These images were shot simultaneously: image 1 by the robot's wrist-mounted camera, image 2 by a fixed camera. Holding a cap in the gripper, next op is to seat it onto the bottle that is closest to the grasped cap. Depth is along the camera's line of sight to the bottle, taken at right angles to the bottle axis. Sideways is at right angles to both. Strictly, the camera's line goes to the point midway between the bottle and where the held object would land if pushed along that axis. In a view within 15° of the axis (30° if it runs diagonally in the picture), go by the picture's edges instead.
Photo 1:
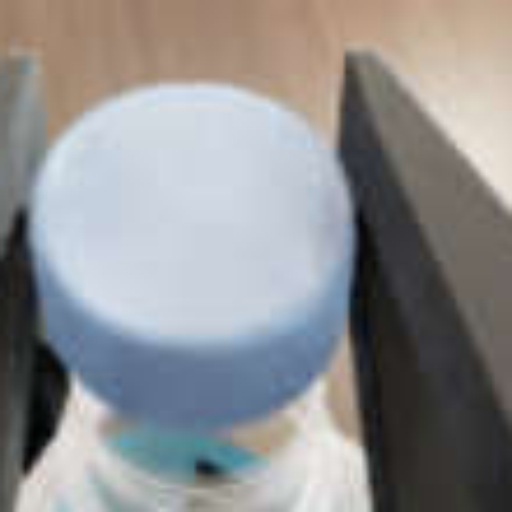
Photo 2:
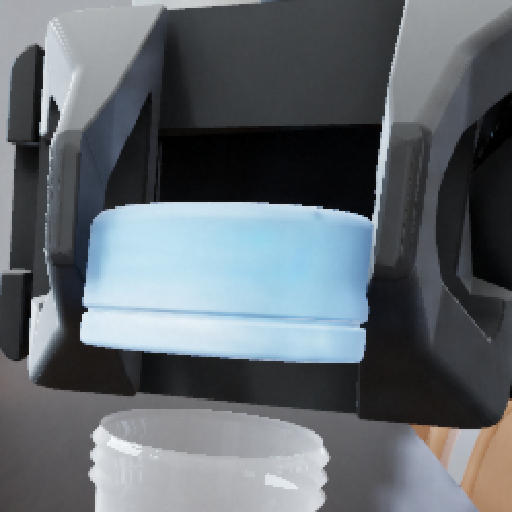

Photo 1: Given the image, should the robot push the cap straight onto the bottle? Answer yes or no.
No. Swing the cap's tail end 5.2° to the far side, pivoting on its leading end. Move the cap 2.3 mm to the near side. Then push it straight on.
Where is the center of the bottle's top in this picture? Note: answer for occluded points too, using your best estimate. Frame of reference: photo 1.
(194, 366)
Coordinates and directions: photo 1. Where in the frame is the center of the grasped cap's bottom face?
(191, 289)
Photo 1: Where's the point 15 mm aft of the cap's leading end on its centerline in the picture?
(189, 205)
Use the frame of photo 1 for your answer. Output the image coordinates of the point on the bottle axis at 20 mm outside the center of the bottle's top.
(193, 249)
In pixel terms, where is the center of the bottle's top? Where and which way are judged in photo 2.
(206, 434)
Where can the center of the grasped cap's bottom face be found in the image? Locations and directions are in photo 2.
(214, 351)
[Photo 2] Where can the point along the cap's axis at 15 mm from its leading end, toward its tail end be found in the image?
(227, 222)
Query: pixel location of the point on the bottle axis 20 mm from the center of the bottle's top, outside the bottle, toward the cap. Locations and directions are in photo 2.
(221, 268)
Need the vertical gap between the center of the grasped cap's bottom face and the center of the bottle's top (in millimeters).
10.4 mm
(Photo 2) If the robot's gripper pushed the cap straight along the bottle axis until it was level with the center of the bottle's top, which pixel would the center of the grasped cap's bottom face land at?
(206, 438)
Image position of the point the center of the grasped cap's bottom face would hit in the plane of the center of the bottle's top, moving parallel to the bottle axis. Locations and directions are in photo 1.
(192, 347)
